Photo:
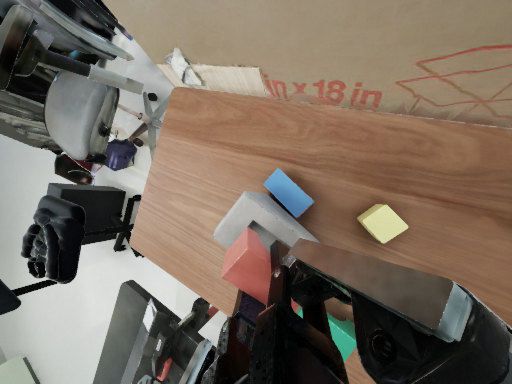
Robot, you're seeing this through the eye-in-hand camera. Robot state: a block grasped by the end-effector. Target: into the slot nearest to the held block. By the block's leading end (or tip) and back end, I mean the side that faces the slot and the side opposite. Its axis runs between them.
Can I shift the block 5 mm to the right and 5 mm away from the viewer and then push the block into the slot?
Not yet. Swing the block's back end 3.7 degrees to the right and 4.1 degrees toward the viewer, pivoting on its leading end. Then make that move, and guide it straight in.
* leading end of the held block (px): (264, 258)
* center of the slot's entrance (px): (267, 248)
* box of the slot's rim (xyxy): [234, 219, 299, 275]
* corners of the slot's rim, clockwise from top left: (252, 219), (299, 253), (281, 275), (234, 243)
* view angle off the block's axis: 37.3 degrees
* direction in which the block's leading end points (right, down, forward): [-0.04, -0.26, 0.96]
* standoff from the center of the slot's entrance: 23 mm
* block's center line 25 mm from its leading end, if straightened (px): (269, 278)
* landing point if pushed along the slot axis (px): (261, 245)
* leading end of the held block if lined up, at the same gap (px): (271, 261)
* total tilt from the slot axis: 5.5 degrees
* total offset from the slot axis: 7 mm
